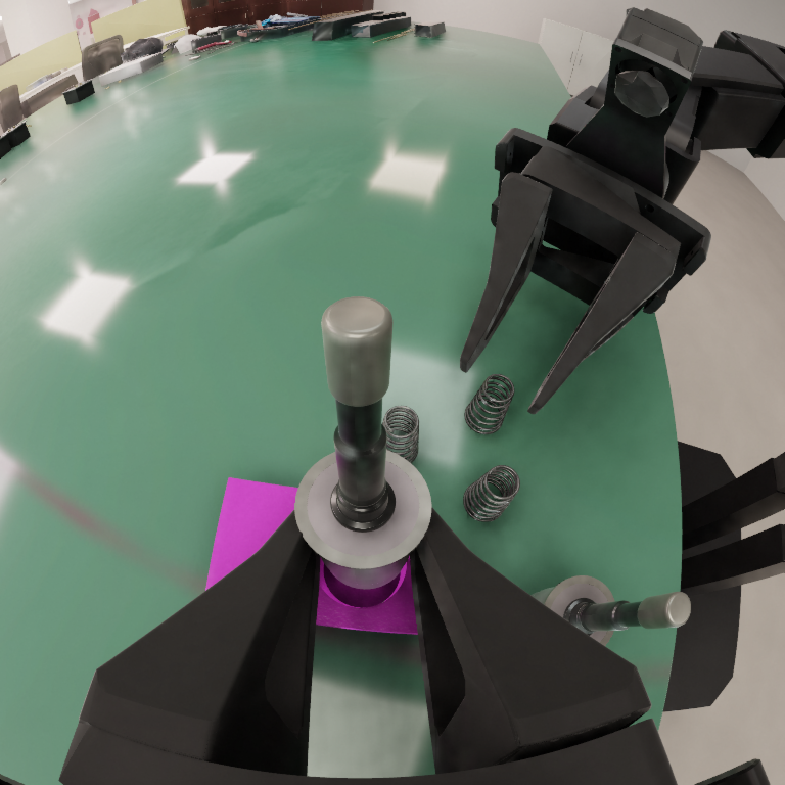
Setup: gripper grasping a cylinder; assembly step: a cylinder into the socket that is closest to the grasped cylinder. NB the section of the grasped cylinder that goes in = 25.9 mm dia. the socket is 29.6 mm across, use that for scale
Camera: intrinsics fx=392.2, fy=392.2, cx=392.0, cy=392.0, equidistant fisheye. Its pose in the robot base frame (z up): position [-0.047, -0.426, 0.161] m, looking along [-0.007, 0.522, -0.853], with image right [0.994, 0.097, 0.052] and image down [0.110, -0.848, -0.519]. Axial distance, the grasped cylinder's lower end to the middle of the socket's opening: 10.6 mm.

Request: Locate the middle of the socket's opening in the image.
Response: [360, 562]
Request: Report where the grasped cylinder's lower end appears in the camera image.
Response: [365, 550]
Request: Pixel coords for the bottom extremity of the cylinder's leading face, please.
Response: [364, 589]
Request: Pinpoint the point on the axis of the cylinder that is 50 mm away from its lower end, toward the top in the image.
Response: [361, 462]
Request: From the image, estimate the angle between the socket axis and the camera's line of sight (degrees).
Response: 7°
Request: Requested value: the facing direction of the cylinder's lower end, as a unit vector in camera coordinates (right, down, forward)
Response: [-0.04, 0.67, 0.74]
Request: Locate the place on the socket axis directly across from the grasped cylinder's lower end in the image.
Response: [359, 558]
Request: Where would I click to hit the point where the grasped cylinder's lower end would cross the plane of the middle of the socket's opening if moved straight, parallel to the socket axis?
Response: [365, 554]
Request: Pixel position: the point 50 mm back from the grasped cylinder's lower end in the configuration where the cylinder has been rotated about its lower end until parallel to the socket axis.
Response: [361, 509]
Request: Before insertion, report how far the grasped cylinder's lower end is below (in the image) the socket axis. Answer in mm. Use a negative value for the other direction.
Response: -3
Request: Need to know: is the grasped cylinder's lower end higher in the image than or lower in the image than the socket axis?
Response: higher
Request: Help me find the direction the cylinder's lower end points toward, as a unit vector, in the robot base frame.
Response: [0.02, -0.18, -0.98]
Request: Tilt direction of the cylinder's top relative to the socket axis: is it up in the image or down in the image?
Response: up
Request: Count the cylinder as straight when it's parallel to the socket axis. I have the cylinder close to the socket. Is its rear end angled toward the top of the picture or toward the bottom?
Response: Top
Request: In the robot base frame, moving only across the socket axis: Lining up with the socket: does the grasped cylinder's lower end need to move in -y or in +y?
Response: -y
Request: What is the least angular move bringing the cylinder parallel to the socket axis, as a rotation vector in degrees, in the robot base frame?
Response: [10, 1, 0]
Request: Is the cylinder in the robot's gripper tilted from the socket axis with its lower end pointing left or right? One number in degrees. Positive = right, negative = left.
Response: 0
